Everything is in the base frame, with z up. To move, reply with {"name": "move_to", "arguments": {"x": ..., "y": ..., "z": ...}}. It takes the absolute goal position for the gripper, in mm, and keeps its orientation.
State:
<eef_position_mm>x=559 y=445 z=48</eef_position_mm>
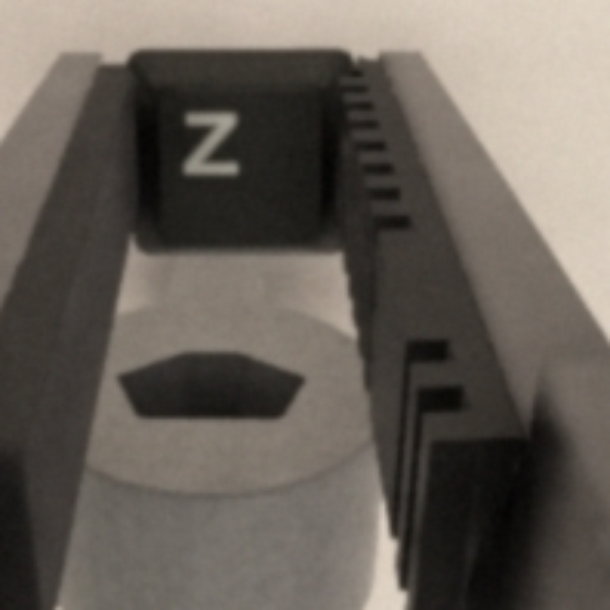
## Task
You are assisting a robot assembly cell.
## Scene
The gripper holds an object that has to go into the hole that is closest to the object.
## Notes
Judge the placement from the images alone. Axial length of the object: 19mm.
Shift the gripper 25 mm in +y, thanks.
{"name": "move_to", "arguments": {"x": 559, "y": 470, "z": 48}}
